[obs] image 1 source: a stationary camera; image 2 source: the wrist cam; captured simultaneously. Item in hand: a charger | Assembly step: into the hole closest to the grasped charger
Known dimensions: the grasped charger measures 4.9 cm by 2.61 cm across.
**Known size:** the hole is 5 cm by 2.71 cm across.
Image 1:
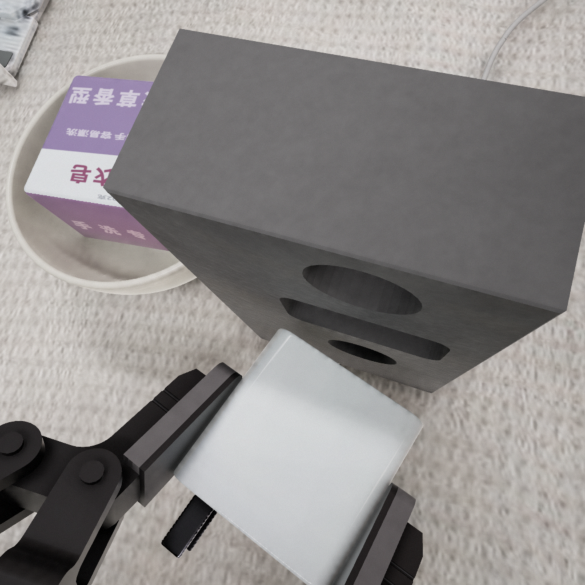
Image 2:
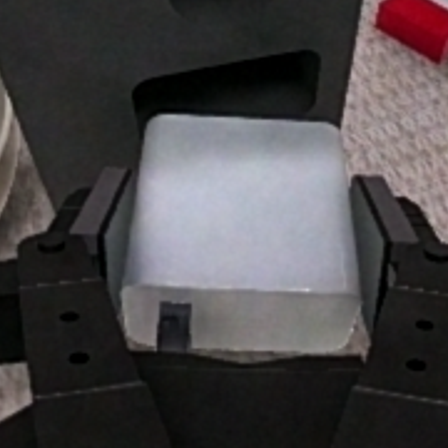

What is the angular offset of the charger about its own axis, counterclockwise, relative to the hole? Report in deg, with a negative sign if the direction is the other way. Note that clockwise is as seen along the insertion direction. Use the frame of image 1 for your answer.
-4
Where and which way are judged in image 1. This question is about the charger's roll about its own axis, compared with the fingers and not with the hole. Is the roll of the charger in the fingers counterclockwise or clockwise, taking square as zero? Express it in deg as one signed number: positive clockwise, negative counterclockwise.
2
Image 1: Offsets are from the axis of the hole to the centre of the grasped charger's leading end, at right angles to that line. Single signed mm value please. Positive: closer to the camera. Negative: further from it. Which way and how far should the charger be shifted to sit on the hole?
4.8
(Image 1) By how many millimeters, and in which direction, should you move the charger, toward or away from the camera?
4.8 mm toward the camera
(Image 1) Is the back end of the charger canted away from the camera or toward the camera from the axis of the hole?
toward
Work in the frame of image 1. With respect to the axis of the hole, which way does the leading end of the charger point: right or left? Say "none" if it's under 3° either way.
right
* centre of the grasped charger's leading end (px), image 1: (346, 380)
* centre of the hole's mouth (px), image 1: (361, 330)
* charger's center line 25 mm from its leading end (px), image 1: (299, 451)
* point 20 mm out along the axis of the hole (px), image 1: (341, 394)
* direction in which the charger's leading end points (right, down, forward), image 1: [0.57, -0.77, 0.29]
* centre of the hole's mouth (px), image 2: (228, 98)
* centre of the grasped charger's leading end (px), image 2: (242, 154)
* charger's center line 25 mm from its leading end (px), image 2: (241, 231)
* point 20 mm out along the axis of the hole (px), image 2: (248, 158)
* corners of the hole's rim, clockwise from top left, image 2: (129, 81), (322, 46), (314, 113), (141, 148)
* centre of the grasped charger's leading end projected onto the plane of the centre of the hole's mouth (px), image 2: (228, 110)
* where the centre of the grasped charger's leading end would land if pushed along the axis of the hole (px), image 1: (360, 333)
